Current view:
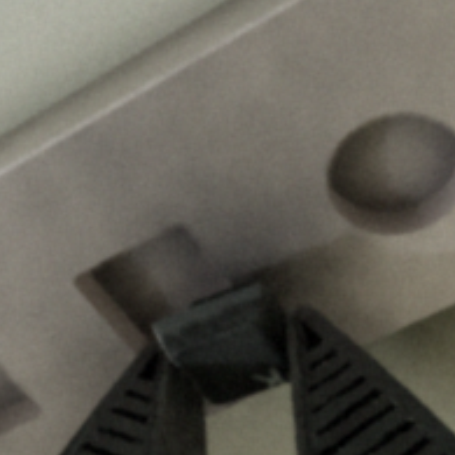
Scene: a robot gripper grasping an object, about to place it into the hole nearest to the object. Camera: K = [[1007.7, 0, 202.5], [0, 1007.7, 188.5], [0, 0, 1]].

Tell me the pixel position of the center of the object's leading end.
(234, 313)
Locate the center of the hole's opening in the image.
(162, 296)
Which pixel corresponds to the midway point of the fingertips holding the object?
(241, 329)
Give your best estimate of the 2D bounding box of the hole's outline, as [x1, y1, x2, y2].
[69, 220, 253, 365]
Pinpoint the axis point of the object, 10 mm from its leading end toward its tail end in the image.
(235, 366)
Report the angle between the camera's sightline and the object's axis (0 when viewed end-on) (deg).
47
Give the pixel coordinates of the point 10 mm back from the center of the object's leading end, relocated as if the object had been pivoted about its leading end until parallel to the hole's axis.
(235, 359)
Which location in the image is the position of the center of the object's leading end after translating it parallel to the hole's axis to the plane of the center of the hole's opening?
(234, 300)
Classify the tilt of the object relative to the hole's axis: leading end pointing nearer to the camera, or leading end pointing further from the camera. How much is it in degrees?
8° nearer
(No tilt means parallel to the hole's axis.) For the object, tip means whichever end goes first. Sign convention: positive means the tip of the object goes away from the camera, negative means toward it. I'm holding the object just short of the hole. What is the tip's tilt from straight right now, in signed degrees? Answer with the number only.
-8
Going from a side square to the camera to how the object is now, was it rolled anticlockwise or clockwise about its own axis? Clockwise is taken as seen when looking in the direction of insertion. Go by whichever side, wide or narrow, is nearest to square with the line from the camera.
anticlockwise
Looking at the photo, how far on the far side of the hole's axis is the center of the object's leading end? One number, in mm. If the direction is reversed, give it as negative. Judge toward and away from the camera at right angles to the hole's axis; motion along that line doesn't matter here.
0
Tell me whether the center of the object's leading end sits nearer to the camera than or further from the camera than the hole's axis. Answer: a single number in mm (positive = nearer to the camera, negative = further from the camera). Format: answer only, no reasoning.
0
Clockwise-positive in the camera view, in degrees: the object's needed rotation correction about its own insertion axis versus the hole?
-4°
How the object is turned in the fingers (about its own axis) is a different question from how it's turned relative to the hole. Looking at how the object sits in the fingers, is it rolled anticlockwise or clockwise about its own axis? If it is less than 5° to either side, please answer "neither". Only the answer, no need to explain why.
anticlockwise
